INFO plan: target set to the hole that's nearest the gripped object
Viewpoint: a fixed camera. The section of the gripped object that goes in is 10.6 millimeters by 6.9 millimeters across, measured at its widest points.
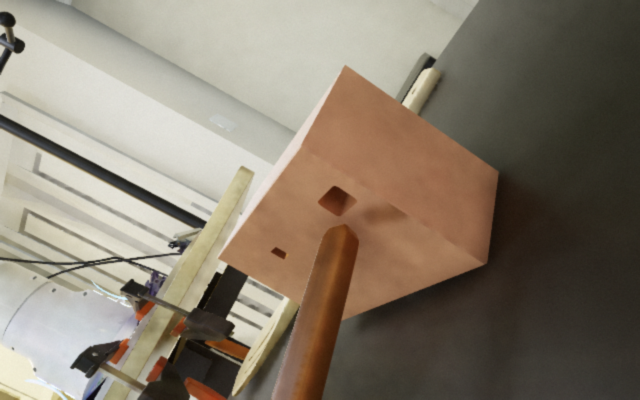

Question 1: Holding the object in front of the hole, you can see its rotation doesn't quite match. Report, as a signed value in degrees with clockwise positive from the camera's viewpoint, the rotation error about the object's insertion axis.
+22 degrees
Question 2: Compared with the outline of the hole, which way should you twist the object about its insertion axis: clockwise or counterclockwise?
Twist it counterclockwise.
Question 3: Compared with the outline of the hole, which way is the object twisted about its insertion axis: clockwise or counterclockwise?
It's twisted clockwise.
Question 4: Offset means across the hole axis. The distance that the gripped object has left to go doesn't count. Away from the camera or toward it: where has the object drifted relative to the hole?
Away from it
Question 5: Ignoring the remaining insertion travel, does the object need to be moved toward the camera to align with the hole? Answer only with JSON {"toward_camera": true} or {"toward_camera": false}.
{"toward_camera": true}
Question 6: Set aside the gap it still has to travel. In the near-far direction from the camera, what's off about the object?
It's too far from the camera.
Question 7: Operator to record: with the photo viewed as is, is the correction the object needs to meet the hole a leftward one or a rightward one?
Leftward
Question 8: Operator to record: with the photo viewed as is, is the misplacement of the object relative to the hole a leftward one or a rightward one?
Rightward
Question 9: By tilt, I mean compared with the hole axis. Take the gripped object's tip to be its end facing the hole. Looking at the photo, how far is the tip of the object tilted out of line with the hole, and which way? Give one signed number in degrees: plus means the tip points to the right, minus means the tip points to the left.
-5°
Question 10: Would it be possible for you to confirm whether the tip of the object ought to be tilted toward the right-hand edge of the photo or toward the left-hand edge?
It ought to be tilted toward the right-hand edge.
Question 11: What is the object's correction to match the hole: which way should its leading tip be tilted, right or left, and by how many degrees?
Right, 5 degrees
